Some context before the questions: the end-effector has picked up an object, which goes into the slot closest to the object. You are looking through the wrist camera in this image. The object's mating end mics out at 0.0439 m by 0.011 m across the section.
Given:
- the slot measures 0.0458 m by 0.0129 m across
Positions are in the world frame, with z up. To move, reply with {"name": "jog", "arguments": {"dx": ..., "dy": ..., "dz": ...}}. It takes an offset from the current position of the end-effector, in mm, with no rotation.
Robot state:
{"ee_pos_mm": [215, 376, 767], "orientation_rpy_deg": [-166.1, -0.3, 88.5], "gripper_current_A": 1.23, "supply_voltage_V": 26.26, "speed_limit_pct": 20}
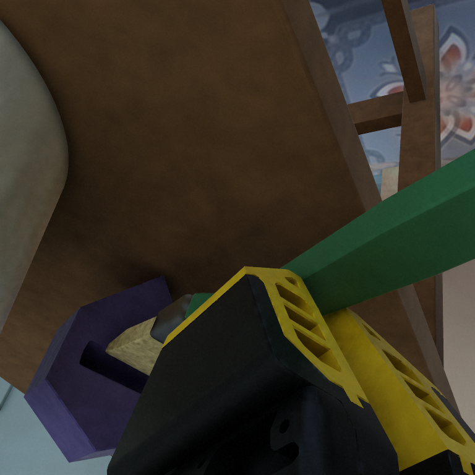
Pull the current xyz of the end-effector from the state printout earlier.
[215, 376, 767]

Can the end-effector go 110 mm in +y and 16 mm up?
{"name": "jog", "arguments": {"dx": 0, "dy": 110, "dz": 16}}
